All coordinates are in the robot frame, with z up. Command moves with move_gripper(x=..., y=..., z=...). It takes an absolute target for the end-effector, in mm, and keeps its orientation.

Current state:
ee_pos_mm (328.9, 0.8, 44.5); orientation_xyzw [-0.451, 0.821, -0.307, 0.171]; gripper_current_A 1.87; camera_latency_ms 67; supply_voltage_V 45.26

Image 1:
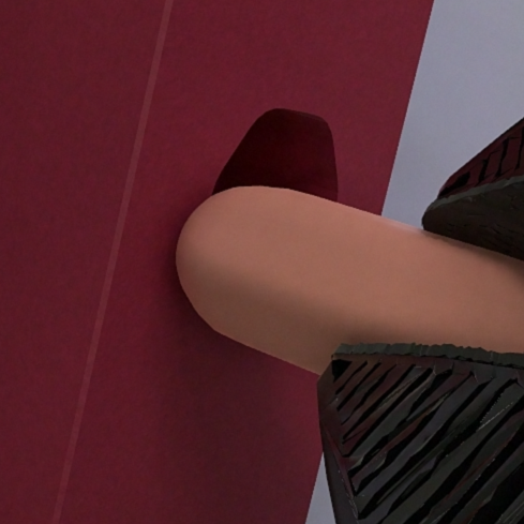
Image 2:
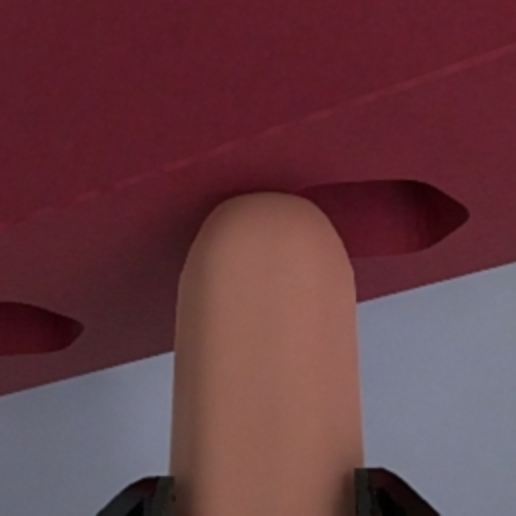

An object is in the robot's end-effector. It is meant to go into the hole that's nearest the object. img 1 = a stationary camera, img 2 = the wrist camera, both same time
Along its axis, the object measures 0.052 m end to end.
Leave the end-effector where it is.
move_gripper(x=328.9, y=0.8, z=44.5)
